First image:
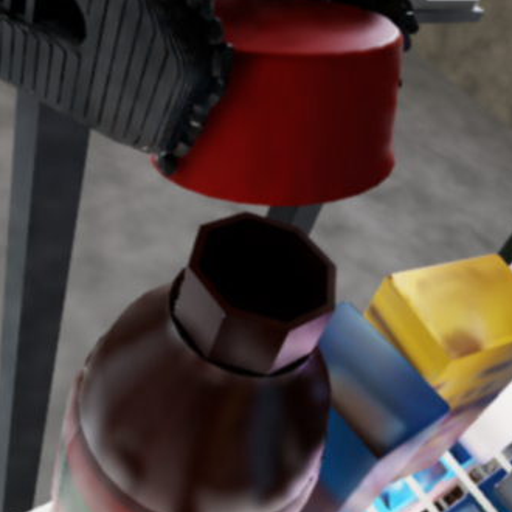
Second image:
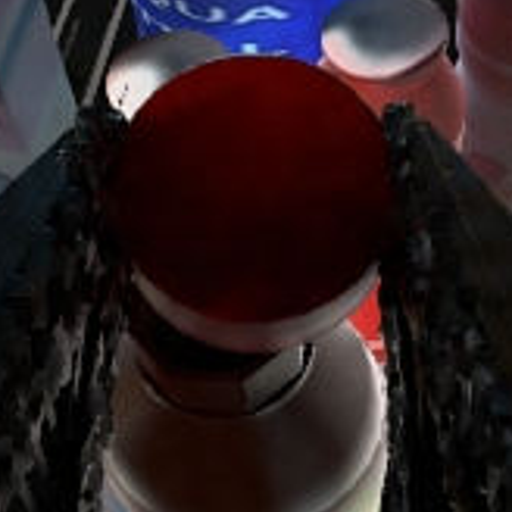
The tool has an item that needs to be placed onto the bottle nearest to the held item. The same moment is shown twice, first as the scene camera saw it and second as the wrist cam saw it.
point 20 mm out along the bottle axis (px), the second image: [196, 226]
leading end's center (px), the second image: [256, 220]
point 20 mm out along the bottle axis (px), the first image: [310, 168]
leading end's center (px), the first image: [271, 147]
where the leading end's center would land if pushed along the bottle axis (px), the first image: [223, 274]

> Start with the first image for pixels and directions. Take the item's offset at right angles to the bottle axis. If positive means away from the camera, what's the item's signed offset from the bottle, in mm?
-5.1 mm

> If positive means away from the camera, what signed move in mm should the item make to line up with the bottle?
+5.1 mm
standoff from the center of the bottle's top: 24.1 mm
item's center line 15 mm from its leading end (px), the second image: [254, 183]
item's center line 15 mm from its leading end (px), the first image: [277, 28]
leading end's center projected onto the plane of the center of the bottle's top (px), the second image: [269, 314]
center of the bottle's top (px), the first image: [267, 267]

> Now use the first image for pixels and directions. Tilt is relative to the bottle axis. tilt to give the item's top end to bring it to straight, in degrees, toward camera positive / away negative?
+8°

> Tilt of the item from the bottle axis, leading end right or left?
right

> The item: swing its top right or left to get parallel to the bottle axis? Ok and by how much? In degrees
right, 17°
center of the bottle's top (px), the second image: [214, 302]

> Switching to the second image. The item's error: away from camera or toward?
Toward the camera.
